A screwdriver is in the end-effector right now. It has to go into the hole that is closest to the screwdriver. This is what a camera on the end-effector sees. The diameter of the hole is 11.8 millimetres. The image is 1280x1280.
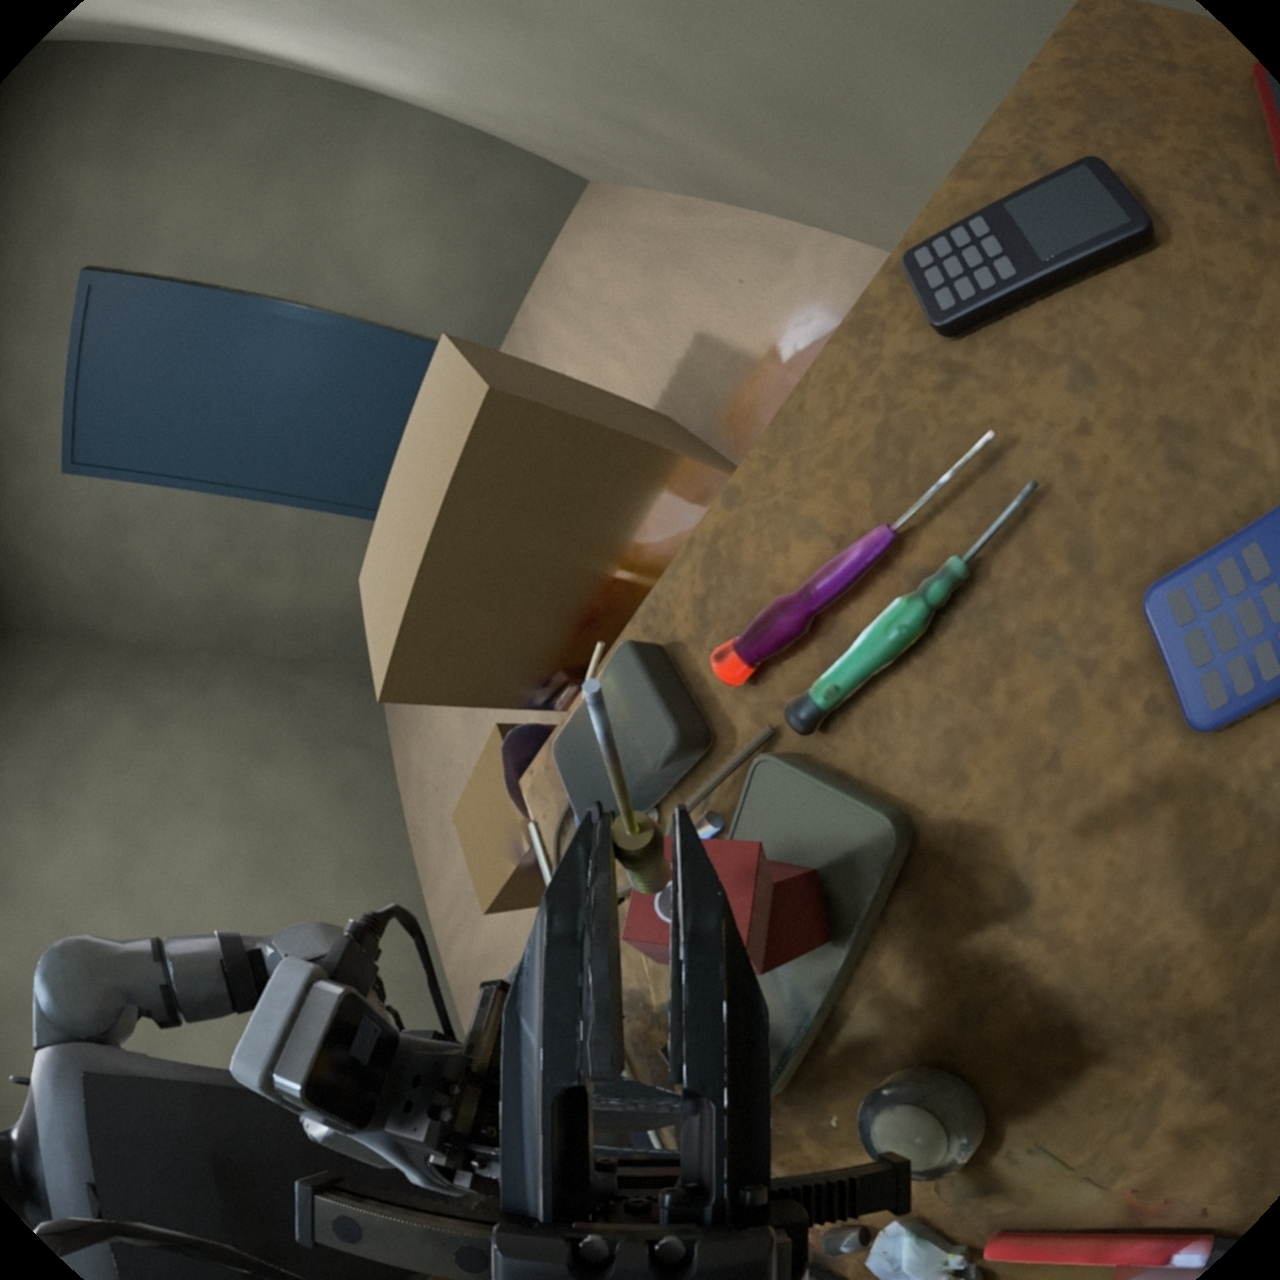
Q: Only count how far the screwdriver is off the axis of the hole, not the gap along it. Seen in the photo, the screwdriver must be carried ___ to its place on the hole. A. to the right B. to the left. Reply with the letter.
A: B

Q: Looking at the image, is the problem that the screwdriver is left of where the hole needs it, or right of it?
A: It's right of it.

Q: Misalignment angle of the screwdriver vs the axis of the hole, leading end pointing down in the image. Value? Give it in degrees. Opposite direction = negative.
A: -5

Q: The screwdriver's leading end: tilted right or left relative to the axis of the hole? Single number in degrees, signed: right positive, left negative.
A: -10

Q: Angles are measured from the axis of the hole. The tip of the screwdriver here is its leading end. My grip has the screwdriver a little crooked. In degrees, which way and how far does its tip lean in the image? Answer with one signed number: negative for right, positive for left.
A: 10°

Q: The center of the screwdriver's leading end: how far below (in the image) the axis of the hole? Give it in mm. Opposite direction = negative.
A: +3.1

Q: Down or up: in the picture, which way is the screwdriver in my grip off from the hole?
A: down
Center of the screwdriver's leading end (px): (651, 879)
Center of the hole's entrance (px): (676, 901)
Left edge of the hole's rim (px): (657, 903)
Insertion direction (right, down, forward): [0.28, 0.65, 0.71]
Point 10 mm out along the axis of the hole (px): (669, 892)
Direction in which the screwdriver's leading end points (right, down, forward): [0.11, 0.60, 0.79]
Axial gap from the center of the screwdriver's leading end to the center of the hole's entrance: 31.5 mm
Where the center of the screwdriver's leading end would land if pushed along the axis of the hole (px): (679, 911)
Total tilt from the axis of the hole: 11°
